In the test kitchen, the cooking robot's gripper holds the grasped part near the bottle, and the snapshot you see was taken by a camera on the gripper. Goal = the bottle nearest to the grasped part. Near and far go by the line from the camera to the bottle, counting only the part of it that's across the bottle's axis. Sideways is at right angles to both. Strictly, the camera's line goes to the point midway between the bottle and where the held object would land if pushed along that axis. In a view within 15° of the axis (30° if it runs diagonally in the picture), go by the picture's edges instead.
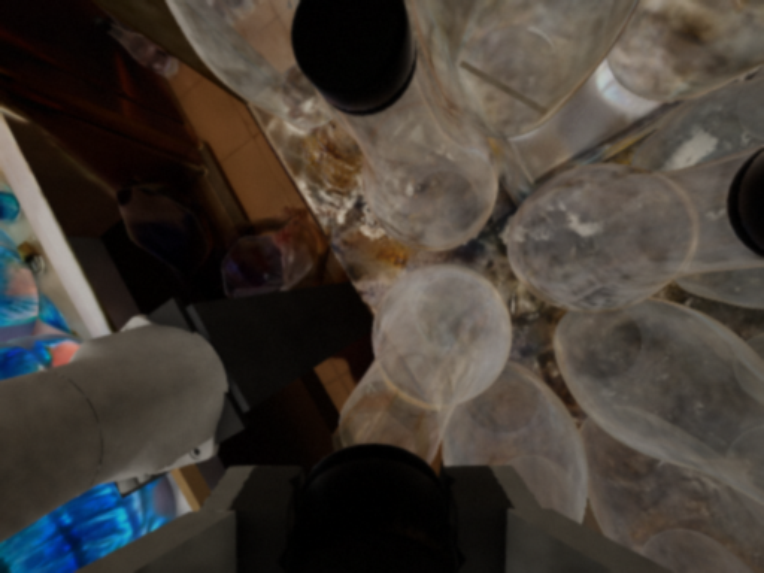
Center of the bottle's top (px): [376, 452]
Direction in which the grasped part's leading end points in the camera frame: [-0.02, -0.32, 0.95]
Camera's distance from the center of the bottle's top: 10.8 cm
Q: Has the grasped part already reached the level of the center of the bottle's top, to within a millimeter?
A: No
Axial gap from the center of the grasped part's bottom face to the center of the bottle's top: 16.6 mm
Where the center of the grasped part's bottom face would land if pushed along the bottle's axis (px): [389, 461]
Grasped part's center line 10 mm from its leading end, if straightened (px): [358, 532]
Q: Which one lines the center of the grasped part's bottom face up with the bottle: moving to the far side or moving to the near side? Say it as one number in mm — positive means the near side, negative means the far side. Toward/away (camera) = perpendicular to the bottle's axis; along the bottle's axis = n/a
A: 0.5
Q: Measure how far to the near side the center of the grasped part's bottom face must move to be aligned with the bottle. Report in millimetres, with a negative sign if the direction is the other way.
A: 0.5
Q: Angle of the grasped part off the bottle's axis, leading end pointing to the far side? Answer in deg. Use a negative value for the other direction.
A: -8.2
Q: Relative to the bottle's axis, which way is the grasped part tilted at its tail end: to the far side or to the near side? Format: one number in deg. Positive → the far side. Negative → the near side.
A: 8.2
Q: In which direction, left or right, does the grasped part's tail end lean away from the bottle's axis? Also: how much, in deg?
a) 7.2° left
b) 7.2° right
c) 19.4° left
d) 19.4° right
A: d
